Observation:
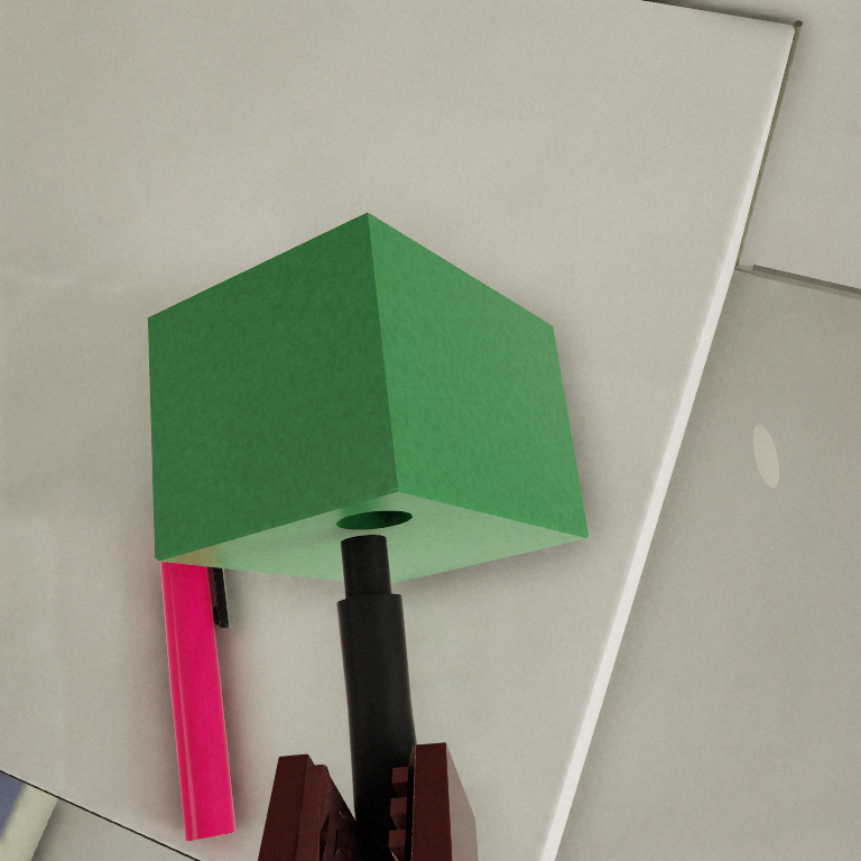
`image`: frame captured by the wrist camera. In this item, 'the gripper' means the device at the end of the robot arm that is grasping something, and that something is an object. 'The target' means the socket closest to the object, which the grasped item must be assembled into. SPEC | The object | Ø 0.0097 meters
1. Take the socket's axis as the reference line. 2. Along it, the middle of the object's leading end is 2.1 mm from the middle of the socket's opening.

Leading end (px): (363, 540)
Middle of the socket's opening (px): (374, 520)
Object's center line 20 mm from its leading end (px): (376, 676)
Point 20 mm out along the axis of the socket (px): (388, 657)
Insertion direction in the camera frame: [-0.12, -0.94, 0.31]
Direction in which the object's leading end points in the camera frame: [-0.12, -0.94, 0.32]
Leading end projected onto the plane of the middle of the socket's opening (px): (362, 527)
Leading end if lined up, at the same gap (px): (375, 534)
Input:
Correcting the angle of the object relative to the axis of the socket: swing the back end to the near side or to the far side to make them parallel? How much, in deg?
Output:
1° to the far side
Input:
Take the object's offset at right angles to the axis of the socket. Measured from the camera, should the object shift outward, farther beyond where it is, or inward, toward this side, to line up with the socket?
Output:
Inward
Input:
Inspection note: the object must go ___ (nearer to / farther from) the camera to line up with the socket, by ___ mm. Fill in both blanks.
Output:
Nearer to, 3.4 mm
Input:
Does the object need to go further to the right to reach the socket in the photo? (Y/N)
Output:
Y
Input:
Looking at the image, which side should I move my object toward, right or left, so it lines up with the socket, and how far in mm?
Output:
Right, 1.9 mm
